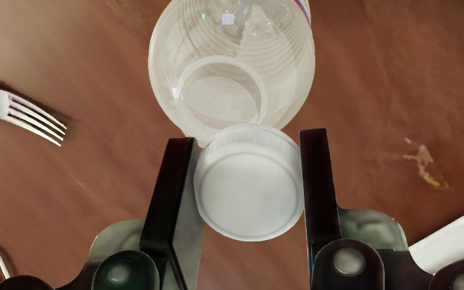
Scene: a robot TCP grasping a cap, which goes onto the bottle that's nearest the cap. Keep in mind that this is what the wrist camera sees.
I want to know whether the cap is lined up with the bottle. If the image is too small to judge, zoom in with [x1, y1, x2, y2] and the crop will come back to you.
[110, 10, 380, 280]
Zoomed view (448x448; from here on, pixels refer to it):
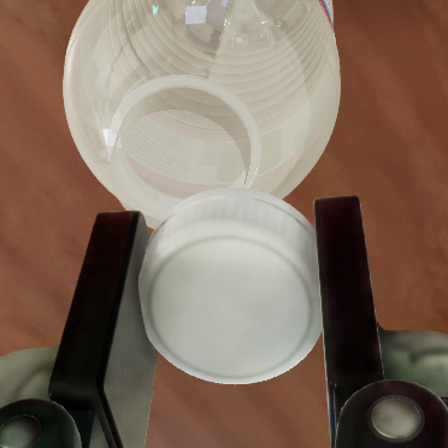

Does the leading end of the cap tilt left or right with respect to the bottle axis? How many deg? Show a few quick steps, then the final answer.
Leading end at (235, 271)
10 mm back along its center line: (230, 303)
If it were straight, that would be at (231, 306)
The difference has a component of 1.6 px left
At about 6.84 px/mm, that's 1.6 / 6.84 = 0.2 mm
Its tail end leans asin(0.2 / 10) = 1° that way, so its leading end points right
Answer: Right, 1°

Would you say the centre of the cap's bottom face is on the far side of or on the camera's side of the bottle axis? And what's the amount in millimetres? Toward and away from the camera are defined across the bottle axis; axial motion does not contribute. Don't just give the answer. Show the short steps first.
Leading end at (235, 271), bottle at (177, 174)
Gap along the axis ≈ 23.8 mm
Pushed straight on, it lands at (243, 203)
Its miss has a component of 16.0 px away from the camera
Scale that way ≈ 4.99 px/mm
Offset = 16.0 / 4.99 = 3.2 mm
Answer: Far side, 3.2 mm

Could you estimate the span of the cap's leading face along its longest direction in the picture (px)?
184 px

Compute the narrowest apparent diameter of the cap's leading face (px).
160 px

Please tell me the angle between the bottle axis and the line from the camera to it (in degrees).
26°

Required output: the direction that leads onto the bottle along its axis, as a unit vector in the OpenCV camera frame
[0.09, -0.47, 0.88]

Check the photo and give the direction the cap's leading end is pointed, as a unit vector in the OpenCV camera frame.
[0.11, -0.43, 0.90]
